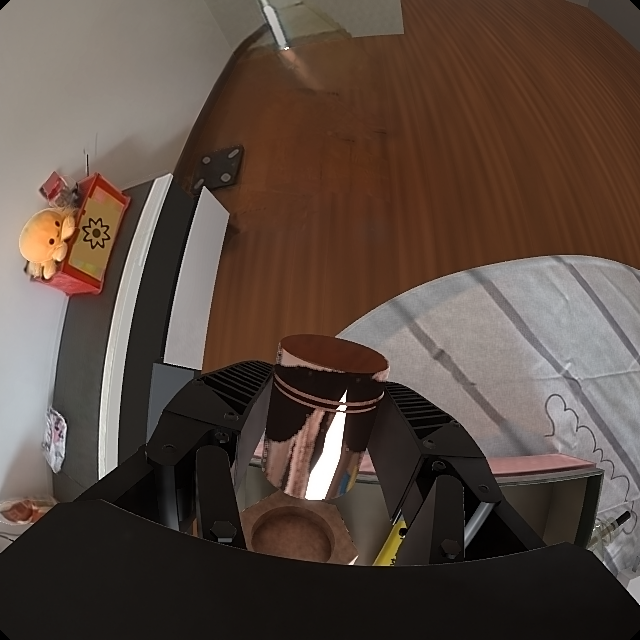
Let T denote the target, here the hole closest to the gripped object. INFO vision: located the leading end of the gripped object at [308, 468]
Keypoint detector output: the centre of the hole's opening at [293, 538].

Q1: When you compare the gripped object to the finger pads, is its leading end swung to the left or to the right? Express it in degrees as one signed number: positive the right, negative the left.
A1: -1
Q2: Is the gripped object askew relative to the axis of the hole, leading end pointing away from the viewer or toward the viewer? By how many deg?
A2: toward, 9°
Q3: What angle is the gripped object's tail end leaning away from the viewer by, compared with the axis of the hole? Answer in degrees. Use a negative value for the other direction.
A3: 9
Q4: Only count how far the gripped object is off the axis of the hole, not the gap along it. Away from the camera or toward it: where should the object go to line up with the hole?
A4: Toward it
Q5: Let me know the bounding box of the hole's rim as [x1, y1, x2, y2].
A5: [250, 506, 334, 574]
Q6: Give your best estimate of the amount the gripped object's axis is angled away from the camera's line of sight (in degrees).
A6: 52°
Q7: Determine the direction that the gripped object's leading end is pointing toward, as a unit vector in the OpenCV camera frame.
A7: [-0.19, 0.96, 0.19]
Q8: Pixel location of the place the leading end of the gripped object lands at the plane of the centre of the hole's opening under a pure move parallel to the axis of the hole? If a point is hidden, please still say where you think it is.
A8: [296, 528]
